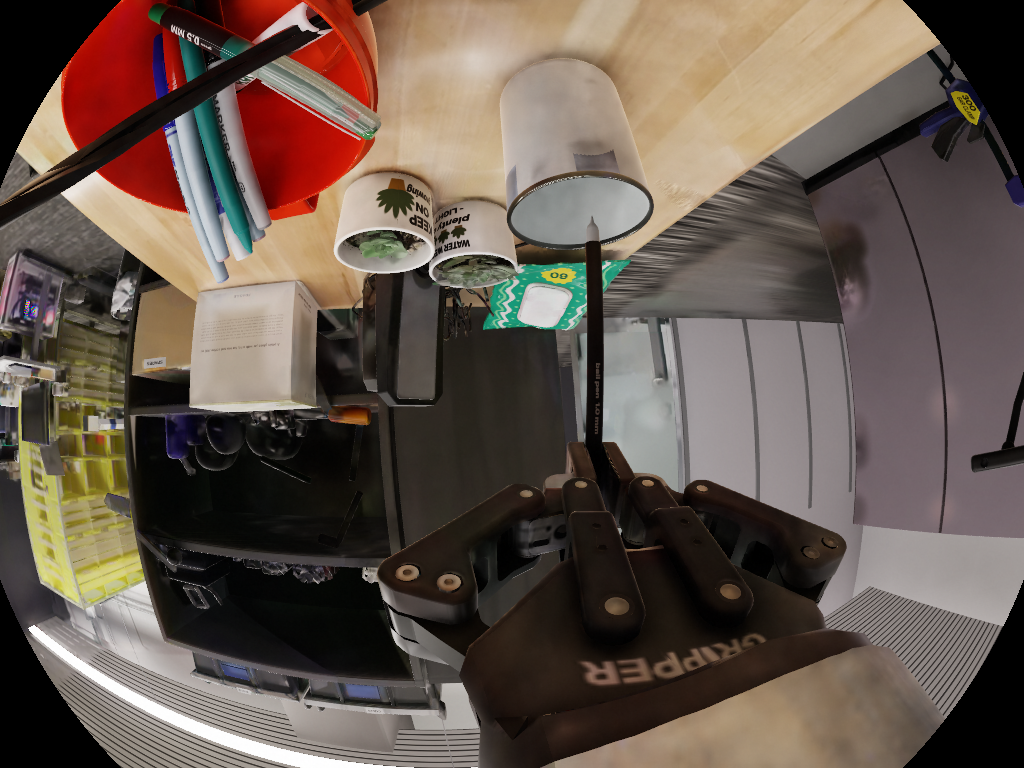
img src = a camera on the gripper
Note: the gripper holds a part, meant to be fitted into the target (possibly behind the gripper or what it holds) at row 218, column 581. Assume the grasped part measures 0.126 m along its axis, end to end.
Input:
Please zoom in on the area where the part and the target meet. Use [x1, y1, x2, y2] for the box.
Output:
[380, 10, 710, 340]
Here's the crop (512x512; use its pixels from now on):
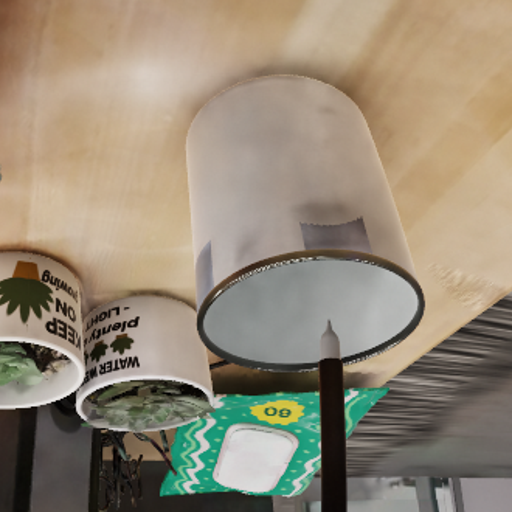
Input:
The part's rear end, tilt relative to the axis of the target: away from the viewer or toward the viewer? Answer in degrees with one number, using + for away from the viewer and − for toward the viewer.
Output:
1
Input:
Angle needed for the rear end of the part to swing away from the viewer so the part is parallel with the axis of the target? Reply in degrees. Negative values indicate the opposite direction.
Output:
-1
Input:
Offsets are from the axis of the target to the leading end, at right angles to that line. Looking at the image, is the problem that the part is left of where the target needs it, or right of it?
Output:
It's right of it.
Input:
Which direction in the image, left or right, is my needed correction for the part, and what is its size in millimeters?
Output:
Left, 5.2 mm
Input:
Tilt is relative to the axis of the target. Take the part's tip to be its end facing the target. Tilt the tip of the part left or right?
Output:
Left
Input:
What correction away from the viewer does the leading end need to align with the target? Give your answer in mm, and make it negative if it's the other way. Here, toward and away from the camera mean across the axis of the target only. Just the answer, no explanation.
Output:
7.5
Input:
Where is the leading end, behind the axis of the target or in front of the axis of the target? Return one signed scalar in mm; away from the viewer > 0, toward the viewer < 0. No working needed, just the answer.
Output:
-7.5
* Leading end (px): [328, 319]
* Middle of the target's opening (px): [312, 323]
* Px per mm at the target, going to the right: 3.1
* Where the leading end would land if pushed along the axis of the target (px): [326, 309]
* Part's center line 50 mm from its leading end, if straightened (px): [352, 473]
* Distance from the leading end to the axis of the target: 9.1 mm
